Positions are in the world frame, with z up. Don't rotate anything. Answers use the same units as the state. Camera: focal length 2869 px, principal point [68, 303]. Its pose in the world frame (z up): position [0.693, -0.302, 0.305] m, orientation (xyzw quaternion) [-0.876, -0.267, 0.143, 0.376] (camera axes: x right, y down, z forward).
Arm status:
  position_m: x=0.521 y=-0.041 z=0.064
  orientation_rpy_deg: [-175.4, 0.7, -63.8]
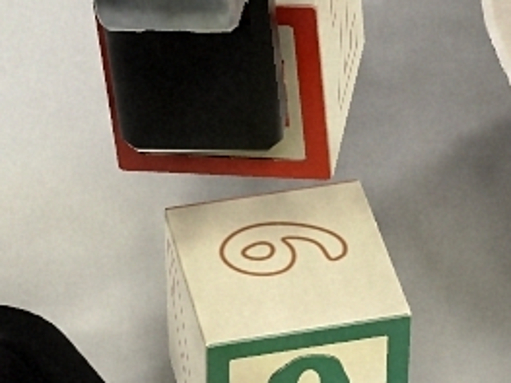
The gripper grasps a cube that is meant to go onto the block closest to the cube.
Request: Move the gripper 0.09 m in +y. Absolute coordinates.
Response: x=0.521 y=0.049 z=0.064
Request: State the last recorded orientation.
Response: [-175.4, 0.7, -63.8]
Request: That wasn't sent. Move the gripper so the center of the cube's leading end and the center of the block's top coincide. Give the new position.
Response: x=0.528 y=-0.042 z=0.039
